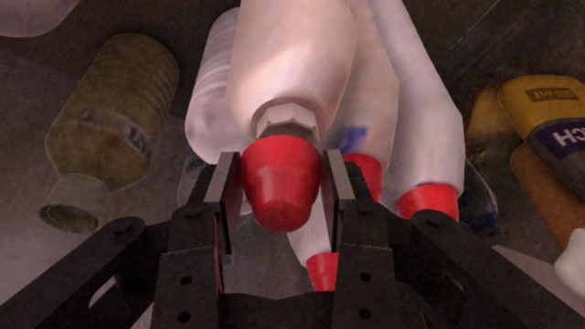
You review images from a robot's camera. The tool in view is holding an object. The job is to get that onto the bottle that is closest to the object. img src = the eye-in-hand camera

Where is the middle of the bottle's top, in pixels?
(288, 143)

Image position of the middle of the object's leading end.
(281, 165)

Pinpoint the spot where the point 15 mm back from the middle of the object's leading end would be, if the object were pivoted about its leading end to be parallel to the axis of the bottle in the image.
(281, 194)

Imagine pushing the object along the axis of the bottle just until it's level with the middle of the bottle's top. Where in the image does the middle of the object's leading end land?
(281, 143)

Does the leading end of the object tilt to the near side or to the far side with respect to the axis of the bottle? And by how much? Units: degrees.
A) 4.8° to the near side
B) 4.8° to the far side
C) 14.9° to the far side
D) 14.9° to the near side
B

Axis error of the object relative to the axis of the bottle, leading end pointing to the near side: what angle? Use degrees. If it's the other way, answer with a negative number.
-4.8

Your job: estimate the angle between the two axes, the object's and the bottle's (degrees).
4.8°
